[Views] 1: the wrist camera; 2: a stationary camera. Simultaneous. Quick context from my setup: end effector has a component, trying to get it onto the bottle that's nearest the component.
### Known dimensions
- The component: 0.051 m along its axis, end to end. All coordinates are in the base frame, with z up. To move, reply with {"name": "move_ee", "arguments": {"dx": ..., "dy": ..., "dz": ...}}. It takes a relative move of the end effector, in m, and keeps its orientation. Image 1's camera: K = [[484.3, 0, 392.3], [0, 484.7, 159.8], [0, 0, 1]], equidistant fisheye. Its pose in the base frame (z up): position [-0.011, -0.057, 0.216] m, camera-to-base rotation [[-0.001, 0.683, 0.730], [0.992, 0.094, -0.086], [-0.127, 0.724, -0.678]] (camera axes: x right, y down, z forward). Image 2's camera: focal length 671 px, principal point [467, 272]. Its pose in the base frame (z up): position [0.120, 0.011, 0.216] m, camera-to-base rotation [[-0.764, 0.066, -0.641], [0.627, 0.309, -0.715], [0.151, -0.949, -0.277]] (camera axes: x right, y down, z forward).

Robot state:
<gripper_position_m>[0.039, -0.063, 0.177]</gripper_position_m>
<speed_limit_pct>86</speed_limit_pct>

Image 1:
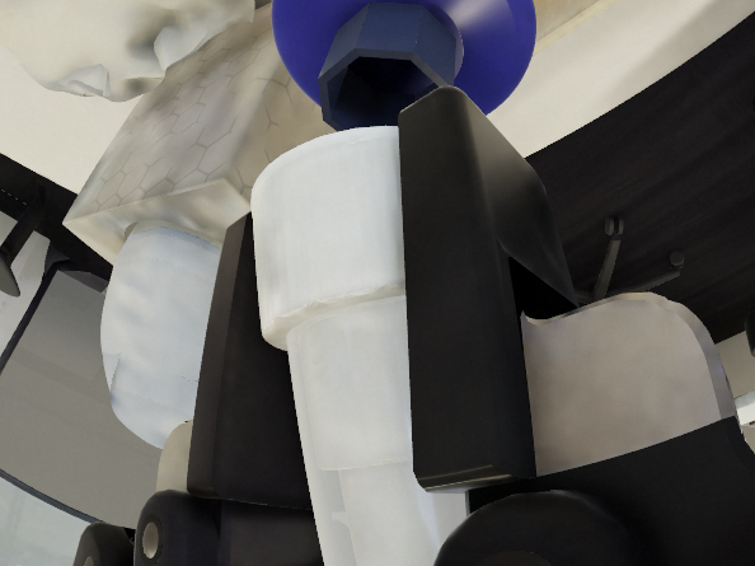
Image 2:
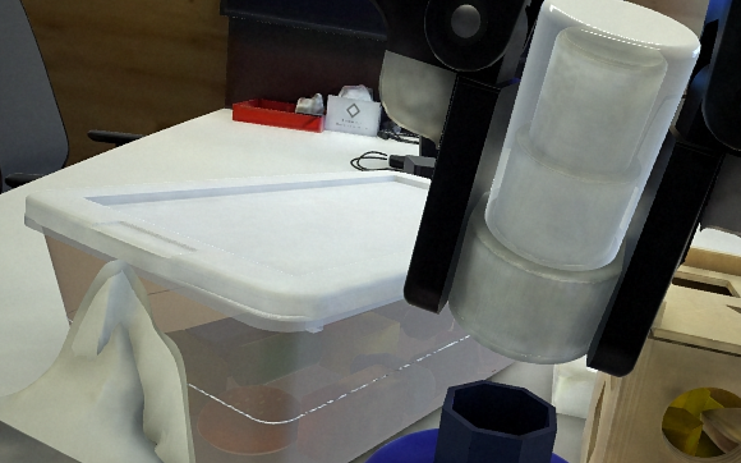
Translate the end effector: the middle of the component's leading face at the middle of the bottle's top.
{"name": "move_ee", "arguments": {"dx": 0.002, "dy": 0.000, "dz": -0.019}}
